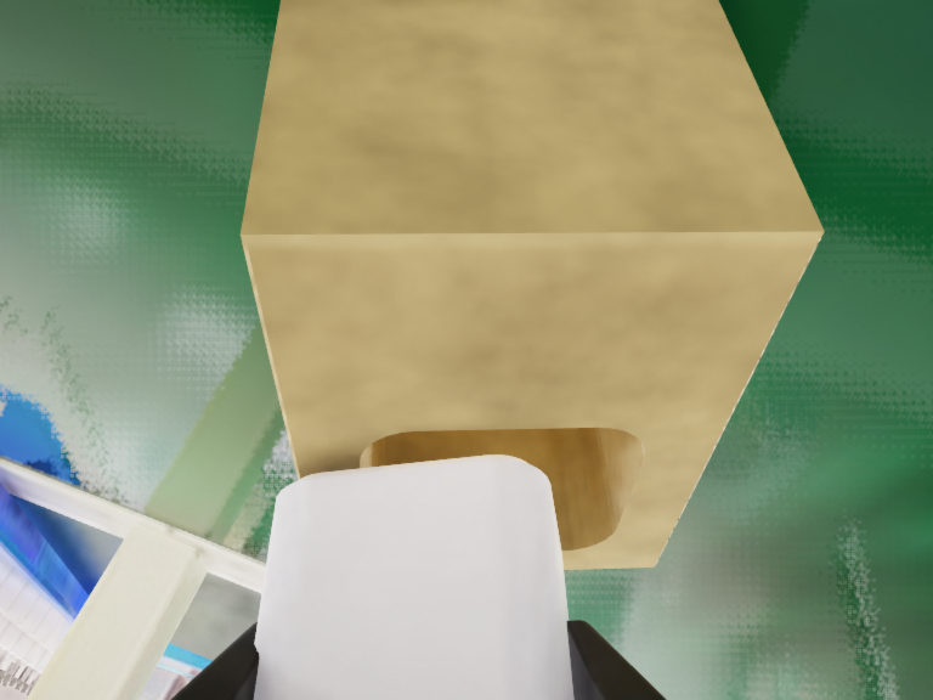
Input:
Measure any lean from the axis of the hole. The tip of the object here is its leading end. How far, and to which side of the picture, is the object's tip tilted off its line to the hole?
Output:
2° to the right
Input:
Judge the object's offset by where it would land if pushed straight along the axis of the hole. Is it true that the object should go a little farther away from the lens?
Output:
No
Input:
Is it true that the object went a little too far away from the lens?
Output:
Yes
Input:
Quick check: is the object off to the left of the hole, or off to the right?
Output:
It's off to the left.
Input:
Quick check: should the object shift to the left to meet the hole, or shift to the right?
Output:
It should shift to the right.
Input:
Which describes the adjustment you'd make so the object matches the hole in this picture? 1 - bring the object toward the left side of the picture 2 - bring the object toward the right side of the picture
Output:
2
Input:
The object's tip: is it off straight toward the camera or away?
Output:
Away, by 2°.
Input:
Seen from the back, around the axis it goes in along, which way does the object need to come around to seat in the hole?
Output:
Clockwise
